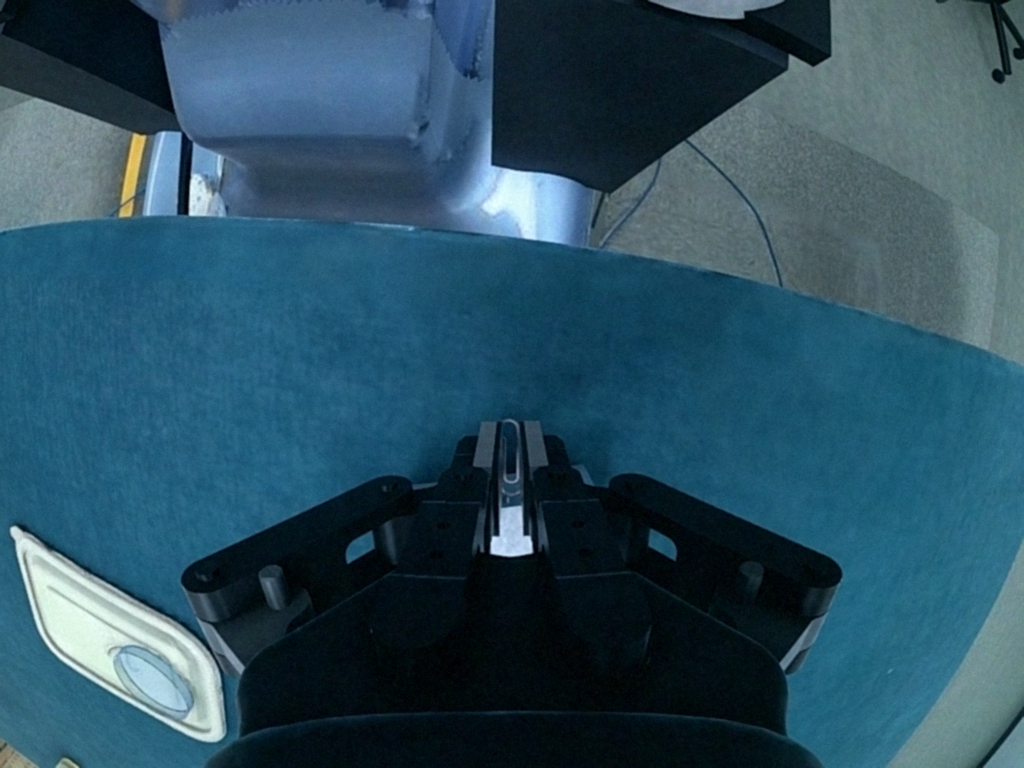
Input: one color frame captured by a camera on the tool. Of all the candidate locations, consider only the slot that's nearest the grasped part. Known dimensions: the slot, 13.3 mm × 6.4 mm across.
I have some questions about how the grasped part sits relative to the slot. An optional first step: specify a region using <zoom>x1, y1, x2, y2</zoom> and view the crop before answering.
<zoom>450, 390, 590, 530</zoom>
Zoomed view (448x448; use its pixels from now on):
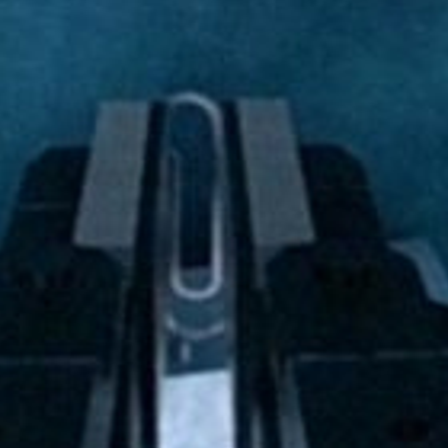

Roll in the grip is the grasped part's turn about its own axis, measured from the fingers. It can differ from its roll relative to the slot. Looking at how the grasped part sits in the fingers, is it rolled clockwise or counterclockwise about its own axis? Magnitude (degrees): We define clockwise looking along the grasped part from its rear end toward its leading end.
clockwise, 7°

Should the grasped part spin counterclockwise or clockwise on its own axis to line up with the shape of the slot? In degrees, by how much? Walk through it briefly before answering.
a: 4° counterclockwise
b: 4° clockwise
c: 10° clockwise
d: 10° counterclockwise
Across its leading end, its midline runs from (167, 337) to (225, 339)
Matched to the slot, that would run from (167, 339) to (225, 337)
So it's rolled about 10° clockwise
=> d

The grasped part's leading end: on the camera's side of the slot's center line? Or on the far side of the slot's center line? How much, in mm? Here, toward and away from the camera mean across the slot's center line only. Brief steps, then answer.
Leading end at (196, 338), slot at (130, 357)
Gap along the axis ≈ 2.3 mm
Pushed straight in, it lands at (198, 357)
Its miss has a component of 8.5 px towards the camera
Scale that way ≈ 3.83 px/mm
Offset = 8.5 / 3.83 = 2.2 mm
=> camera's side, 2.2 mm

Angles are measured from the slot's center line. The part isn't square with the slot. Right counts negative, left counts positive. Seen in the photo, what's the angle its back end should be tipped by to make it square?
6°

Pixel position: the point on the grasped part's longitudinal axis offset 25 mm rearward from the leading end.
(193, 121)

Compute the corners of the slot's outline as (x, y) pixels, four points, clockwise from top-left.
(72, 352), (187, 338), (190, 362), (70, 376)

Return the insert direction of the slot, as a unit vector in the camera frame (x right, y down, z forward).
[0.11, 0.97, 0.20]

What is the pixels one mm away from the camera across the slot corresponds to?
3.8

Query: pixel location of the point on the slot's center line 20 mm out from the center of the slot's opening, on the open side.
(106, 191)

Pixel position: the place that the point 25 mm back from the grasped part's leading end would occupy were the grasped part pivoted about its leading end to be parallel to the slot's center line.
(169, 124)
